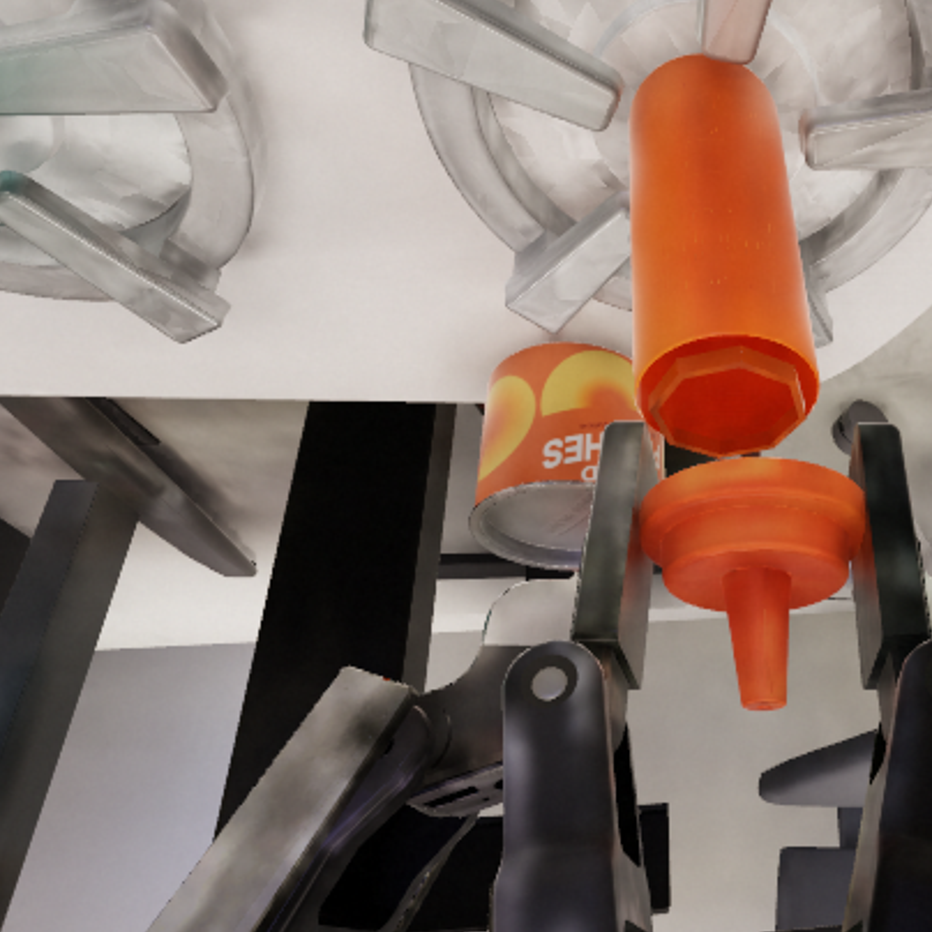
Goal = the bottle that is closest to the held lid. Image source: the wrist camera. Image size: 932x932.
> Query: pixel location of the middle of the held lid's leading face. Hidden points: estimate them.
(754, 512)
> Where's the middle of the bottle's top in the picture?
(729, 414)
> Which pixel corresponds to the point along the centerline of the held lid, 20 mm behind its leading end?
(756, 636)
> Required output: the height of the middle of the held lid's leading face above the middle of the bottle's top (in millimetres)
28.3 mm
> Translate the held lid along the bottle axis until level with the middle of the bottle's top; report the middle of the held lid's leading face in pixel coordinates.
(742, 369)
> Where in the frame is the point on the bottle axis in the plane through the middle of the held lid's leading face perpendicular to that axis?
(738, 549)
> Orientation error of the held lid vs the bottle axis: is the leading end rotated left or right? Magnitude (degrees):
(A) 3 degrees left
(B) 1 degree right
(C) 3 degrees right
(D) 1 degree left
C
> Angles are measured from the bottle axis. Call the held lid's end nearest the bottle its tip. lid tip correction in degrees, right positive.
-3
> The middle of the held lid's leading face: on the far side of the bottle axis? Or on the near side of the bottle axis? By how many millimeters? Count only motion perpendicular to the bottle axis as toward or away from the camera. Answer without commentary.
near side, 12.6 mm
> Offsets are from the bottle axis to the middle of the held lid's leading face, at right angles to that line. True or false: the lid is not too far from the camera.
True
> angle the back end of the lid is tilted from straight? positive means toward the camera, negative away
-3°
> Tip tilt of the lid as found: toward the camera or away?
As found, the tip is tilted 3° toward the camera.
